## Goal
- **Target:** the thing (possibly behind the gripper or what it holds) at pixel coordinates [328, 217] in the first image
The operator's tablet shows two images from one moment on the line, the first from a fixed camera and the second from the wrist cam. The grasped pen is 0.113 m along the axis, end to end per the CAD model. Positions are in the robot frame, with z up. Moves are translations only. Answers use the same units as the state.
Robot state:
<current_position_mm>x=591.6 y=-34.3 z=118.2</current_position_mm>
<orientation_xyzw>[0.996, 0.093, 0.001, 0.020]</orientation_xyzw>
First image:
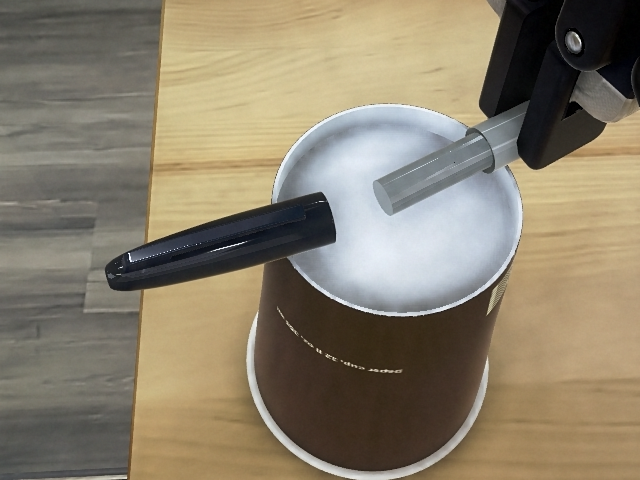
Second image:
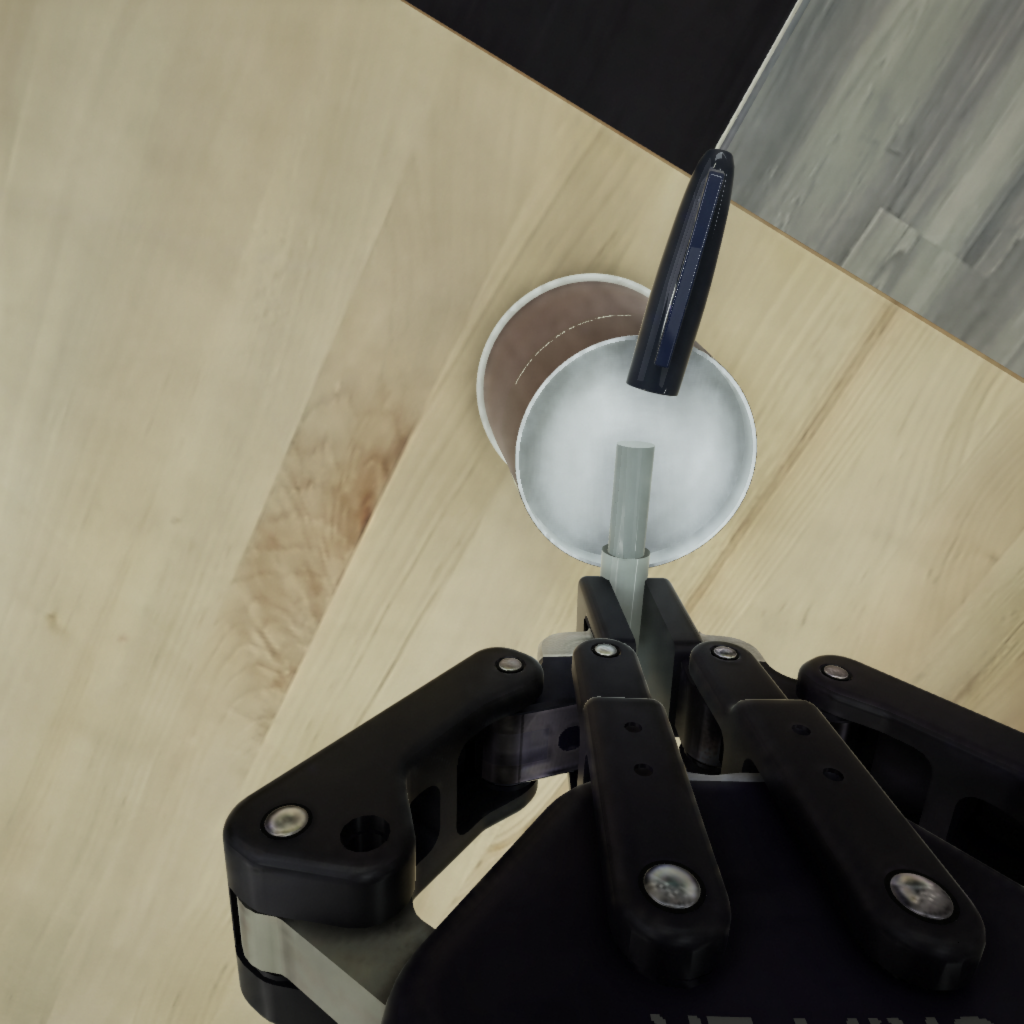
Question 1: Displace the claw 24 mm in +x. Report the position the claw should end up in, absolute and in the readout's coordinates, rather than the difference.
x=615.6 y=-34.3 z=118.2
